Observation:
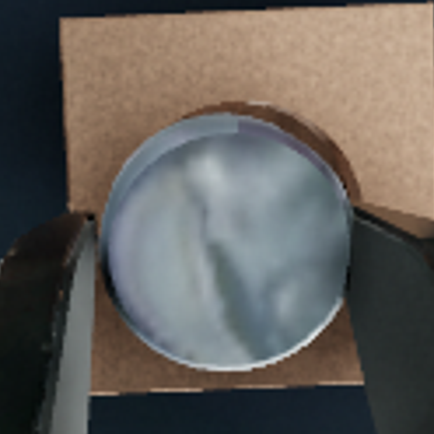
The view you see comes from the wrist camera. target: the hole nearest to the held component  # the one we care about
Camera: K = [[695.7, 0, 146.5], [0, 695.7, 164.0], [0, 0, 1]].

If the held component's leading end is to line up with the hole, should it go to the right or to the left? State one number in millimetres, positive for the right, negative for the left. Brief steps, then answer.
Leading end at (219, 228), hole at (242, 222)
Gap along the axis ≈ 4.9 mm
Pushed straight in, it lands at (216, 224)
Its miss has a component of 25.9 px to the left
Scale that way ≈ 6.05 px/mm
Offset = 25.9 / 6.05 = 4.3 mm
Answer: +4.3
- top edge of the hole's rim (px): (243, 100)
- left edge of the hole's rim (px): (120, 222)
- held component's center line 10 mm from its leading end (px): (226, 246)
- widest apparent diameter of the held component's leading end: 232 px
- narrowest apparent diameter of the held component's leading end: 223 px
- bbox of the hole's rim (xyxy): [121, 101, 363, 341]
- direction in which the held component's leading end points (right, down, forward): [0.00, -0.17, 0.99]
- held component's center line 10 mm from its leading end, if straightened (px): (226, 238)
